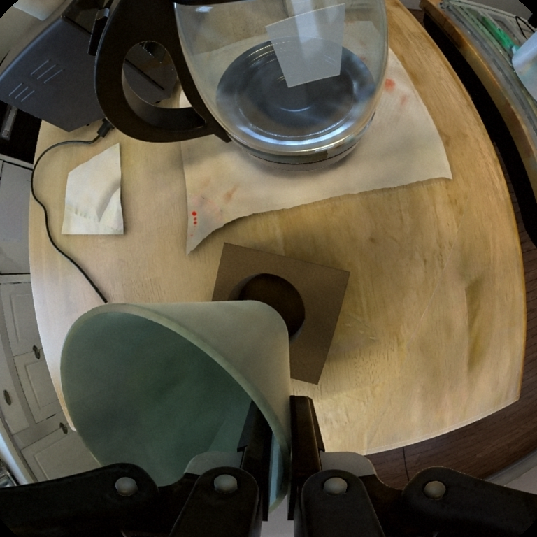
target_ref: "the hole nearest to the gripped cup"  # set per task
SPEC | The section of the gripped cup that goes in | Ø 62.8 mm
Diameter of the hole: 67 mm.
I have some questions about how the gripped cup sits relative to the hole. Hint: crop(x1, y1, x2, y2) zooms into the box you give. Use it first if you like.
crop(60, 247, 350, 537)
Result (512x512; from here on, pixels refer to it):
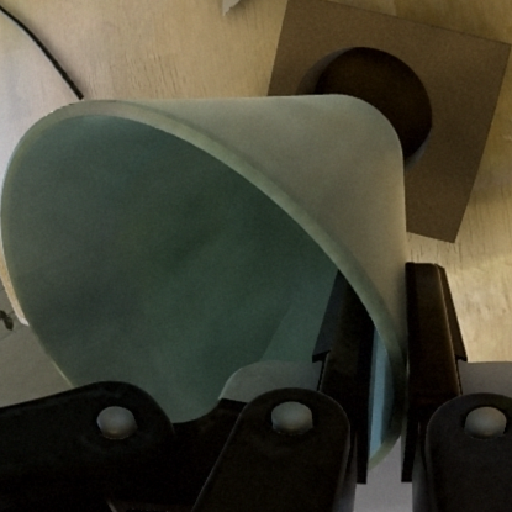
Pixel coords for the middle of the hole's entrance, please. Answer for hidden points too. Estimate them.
[360, 118]
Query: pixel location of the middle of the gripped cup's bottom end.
[338, 157]
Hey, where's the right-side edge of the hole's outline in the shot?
[432, 120]
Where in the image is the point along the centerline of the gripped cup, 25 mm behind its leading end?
[321, 176]
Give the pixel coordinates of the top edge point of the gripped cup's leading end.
[337, 93]
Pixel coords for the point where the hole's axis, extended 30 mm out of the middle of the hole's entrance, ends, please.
[345, 132]
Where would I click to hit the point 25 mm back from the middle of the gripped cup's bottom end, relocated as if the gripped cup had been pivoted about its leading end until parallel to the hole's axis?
[321, 175]
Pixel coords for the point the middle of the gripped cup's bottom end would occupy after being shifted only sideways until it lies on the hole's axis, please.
[347, 129]
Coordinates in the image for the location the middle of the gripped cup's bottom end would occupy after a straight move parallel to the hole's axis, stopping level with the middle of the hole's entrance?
[351, 143]
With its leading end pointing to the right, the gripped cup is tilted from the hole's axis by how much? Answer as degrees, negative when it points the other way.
0.5
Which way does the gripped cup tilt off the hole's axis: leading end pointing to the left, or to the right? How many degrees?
0.5° right
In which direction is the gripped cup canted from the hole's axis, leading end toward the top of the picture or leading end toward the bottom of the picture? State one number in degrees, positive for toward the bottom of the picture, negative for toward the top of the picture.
-0.8
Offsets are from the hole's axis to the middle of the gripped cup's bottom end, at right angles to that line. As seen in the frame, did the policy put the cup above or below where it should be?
Below
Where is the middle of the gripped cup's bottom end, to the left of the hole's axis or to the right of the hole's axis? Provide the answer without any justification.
Left
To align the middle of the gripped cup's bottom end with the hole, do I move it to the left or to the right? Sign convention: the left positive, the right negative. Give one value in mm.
-4
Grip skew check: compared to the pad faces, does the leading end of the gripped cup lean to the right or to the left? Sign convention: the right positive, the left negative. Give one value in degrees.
7.8
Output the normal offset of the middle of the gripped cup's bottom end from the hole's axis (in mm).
13
